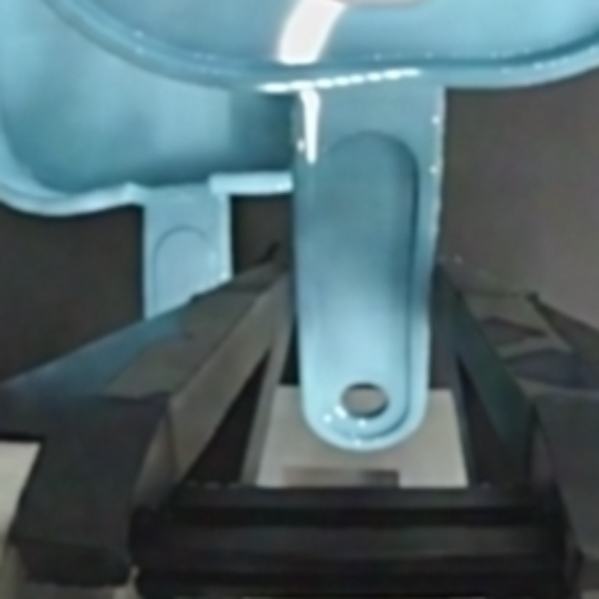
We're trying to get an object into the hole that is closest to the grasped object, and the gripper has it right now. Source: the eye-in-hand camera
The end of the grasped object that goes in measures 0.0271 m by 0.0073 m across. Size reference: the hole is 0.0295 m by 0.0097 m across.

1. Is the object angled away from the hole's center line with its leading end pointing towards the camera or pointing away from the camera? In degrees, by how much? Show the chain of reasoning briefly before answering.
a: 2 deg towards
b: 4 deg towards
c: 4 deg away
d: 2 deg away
If it were straight, the object would be seen about 48° from end-on
It's seen about 44° from end-on
Its back end leans 48 - 44 = 4° towards the camera, so its leading end points away from the camera
Final answer: c
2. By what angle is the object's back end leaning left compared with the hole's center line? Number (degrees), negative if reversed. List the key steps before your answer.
Leading end at (361, 440)
50 mm back along its center line: (367, 254)
If it were straight, that would be at (365, 245)
The difference has a component of 1.5 px right
At about 5.22 px/mm, that's 1.5 / 5.22 = 0.3 mm
Its back end leans asin(0.3 / 50) = 0° that way
Final answer: 0
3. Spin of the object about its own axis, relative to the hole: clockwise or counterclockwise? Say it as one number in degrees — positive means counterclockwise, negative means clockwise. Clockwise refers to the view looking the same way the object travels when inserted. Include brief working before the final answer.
Across its leading end, its midline runs from (335, 440) to (388, 441)
Matched to the hole, that would run from (335, 439) to (388, 441)
So it's rolled about 1° counterclockwise
Final answer: +1
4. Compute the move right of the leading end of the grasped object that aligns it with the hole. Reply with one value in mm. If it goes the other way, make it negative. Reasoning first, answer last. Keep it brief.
Leading end at (361, 440), hole at (338, 481)
Gap along the axis ≈ 13.5 mm
Pushed straight in, it lands at (361, 482)
Its miss has a component of 23.1 px right
Scale that way ≈ 4.21 px/mm
Offset = 23.1 / 4.21 = 5.5 mm
Final answer: -5.5
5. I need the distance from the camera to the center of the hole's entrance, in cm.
19.7 cm
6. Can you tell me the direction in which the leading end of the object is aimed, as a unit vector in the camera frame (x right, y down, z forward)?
[-0.04, 0.82, 0.57]
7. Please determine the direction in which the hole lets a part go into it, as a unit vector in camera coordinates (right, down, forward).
[-0.04, 0.86, 0.51]
